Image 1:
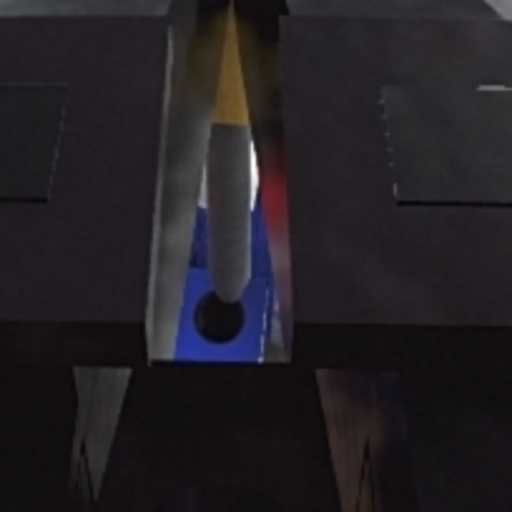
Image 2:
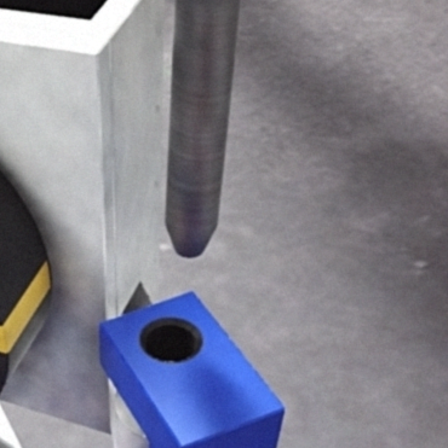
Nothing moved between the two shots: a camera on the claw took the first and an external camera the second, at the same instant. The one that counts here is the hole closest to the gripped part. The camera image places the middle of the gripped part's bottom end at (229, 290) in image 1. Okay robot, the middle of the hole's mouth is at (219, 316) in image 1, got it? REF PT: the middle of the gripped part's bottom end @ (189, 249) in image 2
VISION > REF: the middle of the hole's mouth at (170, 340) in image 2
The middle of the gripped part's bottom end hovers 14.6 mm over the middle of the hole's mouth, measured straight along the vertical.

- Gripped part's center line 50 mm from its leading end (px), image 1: (228, 87)
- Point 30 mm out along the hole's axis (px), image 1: (216, 213)
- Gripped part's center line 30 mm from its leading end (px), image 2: (204, 48)
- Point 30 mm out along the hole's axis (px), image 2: (182, 174)
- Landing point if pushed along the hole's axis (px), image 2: (183, 322)
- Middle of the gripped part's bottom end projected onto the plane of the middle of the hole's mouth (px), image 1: (229, 338)
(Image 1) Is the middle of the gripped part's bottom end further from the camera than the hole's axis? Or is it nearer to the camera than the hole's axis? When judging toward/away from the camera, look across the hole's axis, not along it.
Nearer
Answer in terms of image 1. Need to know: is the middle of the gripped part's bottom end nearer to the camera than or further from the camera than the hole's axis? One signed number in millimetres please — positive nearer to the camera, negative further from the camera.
3.7
